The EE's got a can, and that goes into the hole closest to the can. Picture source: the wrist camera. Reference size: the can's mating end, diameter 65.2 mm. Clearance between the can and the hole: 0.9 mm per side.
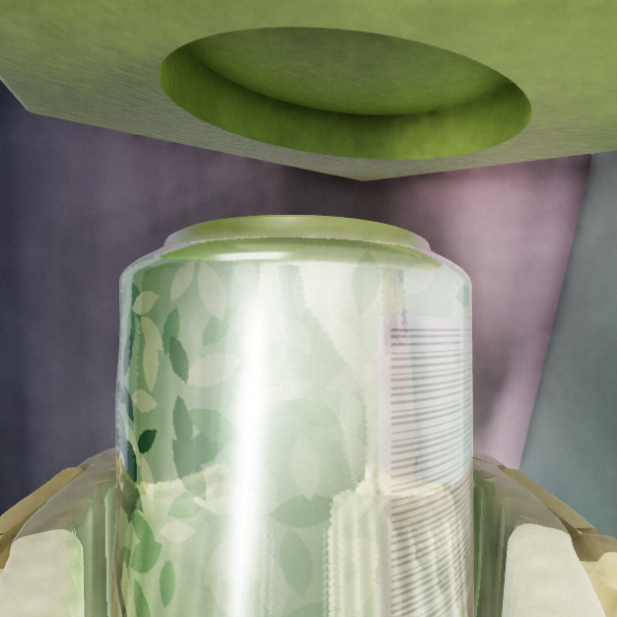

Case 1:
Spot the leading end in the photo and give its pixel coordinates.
[299, 250]
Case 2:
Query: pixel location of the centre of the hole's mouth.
[341, 121]
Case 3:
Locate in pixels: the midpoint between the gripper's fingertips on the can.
[298, 485]
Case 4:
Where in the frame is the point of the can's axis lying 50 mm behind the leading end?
[297, 497]
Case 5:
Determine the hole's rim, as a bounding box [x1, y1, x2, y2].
[160, 26, 531, 159]
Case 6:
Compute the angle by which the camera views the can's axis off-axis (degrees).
78°
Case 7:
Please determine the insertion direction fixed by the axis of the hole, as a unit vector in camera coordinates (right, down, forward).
[0.11, -0.97, -0.21]
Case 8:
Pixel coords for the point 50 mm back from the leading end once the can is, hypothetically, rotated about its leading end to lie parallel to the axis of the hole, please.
[277, 466]
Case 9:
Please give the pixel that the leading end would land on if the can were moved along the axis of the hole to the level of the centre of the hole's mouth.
[313, 112]
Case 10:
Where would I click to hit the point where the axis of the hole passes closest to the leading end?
[325, 252]
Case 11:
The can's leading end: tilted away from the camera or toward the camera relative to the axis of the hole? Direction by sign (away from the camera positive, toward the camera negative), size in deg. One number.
14
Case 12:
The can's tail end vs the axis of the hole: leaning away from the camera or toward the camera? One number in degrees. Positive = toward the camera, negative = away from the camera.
14
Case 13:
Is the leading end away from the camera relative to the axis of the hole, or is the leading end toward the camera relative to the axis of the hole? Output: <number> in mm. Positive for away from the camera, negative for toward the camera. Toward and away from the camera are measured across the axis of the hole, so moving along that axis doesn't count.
-2.9
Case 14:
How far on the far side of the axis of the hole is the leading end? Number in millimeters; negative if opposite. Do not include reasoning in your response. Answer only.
-2.9
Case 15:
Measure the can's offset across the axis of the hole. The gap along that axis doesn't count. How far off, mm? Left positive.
5.5 mm
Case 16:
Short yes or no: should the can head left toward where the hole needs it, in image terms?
No
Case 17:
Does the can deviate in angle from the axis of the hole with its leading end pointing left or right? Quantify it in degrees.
Left, 6°
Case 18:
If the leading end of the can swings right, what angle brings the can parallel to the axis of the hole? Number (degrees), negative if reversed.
6
